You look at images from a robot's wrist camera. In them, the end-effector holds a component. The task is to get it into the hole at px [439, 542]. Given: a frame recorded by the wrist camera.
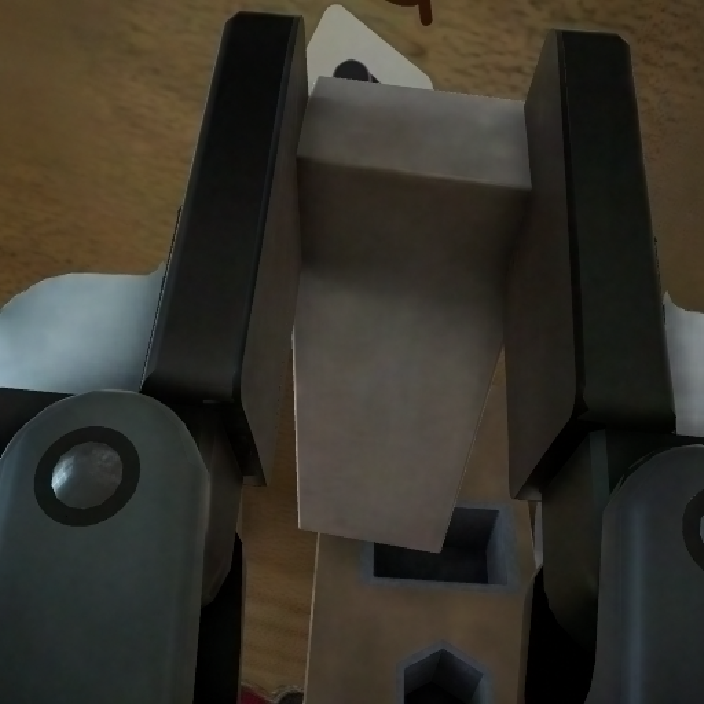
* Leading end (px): (375, 503)
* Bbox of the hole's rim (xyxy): [373, 502, 508, 585]
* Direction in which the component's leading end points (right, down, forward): [-0.04, 0.64, 0.77]
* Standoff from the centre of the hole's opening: 19.5 mm
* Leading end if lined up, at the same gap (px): (453, 490)
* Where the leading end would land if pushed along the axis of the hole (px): (368, 555)

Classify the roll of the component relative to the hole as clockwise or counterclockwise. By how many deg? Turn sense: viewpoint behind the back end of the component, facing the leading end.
Clockwise, 7°

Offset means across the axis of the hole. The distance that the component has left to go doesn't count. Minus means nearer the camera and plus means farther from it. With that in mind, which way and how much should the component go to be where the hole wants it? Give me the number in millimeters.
+6.2 mm

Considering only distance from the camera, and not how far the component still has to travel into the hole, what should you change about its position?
Move it farther from the camera

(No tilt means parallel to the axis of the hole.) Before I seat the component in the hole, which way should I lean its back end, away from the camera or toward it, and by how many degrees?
Away from the camera, by 2 degrees.

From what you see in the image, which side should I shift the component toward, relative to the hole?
The right

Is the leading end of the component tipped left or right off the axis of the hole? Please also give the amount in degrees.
0°

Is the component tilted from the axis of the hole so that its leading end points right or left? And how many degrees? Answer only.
0°

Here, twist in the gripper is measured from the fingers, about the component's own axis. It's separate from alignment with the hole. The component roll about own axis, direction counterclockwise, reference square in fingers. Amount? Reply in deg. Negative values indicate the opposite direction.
-5
